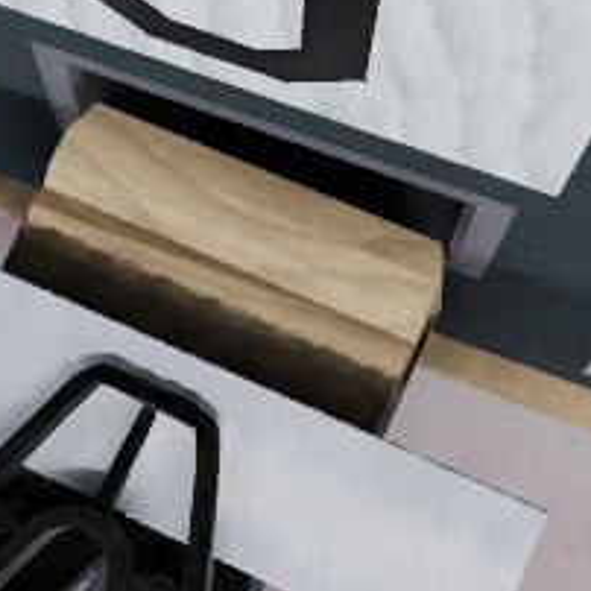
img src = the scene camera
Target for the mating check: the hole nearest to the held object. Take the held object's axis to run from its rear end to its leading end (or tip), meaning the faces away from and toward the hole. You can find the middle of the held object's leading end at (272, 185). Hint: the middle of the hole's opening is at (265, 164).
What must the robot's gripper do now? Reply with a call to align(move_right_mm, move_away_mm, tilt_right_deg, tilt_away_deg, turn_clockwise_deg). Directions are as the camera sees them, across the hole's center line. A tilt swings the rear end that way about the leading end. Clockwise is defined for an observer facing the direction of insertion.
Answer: align(-1.4, 3.0, 3, -7, 3)
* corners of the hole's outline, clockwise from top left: (69, 65), (471, 205), (449, 257), (88, 129)
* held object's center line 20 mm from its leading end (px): (192, 363)
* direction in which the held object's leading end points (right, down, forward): [0.42, -0.91, 0.05]
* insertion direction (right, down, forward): [0.38, -0.91, 0.17]
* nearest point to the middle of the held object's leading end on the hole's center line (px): (256, 187)
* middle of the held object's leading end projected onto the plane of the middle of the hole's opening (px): (281, 162)
